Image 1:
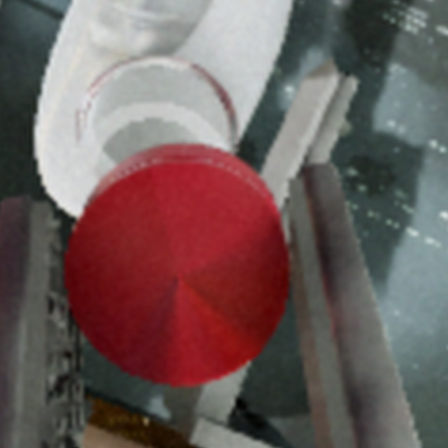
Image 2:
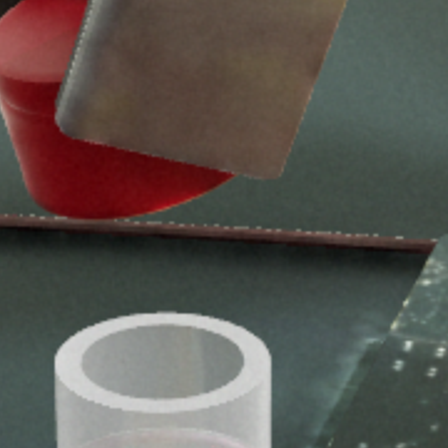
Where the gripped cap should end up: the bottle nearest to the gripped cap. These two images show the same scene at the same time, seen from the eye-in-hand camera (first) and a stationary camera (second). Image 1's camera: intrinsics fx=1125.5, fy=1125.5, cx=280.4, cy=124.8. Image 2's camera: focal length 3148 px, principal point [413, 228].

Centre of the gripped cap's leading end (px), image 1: [182, 246]
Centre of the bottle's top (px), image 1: [154, 172]
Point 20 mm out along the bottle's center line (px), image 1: [150, 229]
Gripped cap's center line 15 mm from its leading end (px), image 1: [179, 271]
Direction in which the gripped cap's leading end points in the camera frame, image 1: [-0.06, -0.11, 0.99]
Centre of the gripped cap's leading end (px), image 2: [154, 148]
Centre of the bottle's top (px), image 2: [162, 361]
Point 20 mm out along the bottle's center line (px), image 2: [160, 204]
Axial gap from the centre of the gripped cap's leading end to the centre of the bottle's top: 24.9 mm
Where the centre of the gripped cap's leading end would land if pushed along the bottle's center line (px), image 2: [157, 342]
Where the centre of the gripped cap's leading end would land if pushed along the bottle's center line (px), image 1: [183, 174]

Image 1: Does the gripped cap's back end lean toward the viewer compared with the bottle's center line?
Yes

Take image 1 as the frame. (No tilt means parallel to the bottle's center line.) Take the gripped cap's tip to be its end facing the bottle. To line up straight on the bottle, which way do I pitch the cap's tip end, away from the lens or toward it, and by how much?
Toward the lens, 16°

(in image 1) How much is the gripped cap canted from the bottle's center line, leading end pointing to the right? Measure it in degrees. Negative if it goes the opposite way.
+2

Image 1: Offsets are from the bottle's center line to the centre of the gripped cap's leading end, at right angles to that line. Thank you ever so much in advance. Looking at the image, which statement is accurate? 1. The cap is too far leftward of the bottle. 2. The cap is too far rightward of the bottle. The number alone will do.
2

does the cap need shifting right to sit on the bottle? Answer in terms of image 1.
no
